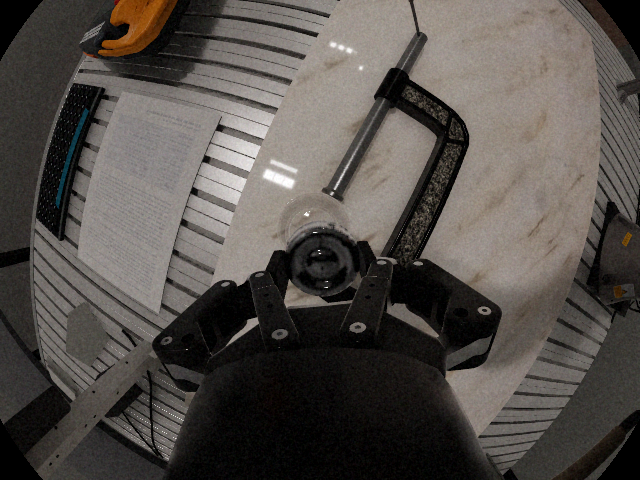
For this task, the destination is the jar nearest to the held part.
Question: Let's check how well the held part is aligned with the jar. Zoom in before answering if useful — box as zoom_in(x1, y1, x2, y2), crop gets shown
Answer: zoom_in(260, 190, 400, 330)
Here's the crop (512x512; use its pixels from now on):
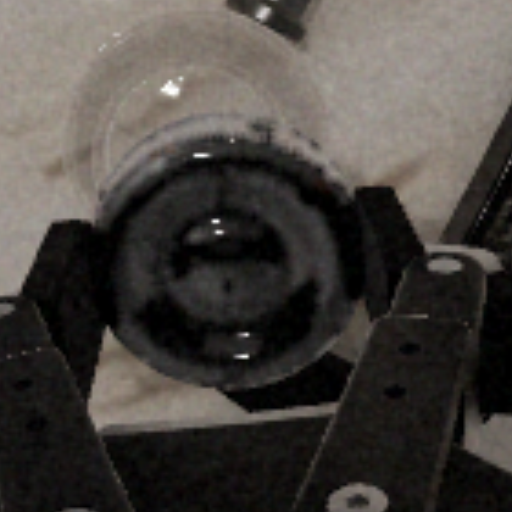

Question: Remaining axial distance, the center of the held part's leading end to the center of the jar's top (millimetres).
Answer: Unclear when looking along the axis: about 21 to 44 mm. A side view would help.

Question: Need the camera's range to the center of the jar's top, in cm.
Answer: 21.8 cm

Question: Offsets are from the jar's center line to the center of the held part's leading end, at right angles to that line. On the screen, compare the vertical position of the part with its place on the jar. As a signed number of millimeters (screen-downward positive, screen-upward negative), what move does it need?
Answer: -12.0 mm

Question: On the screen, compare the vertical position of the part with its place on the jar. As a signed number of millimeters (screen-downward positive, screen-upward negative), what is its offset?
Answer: +12.0 mm

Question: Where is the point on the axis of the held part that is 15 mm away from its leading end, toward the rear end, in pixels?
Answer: [226, 274]

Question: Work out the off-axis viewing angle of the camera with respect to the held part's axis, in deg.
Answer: 23 deg

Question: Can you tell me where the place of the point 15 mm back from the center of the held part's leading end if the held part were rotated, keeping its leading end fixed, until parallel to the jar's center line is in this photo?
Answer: [228, 258]

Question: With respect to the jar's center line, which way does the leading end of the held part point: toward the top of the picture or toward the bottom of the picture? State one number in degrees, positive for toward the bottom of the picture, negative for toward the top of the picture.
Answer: -11

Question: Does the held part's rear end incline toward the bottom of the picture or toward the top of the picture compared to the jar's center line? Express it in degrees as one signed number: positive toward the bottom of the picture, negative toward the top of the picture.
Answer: 11

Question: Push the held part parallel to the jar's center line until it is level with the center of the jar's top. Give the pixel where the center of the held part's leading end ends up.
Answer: [224, 209]

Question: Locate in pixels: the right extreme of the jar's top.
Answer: [293, 159]

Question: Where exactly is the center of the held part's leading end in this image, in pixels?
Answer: [227, 242]

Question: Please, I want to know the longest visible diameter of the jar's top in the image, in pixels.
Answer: 202 px

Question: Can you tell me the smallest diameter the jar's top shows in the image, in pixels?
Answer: 196 px
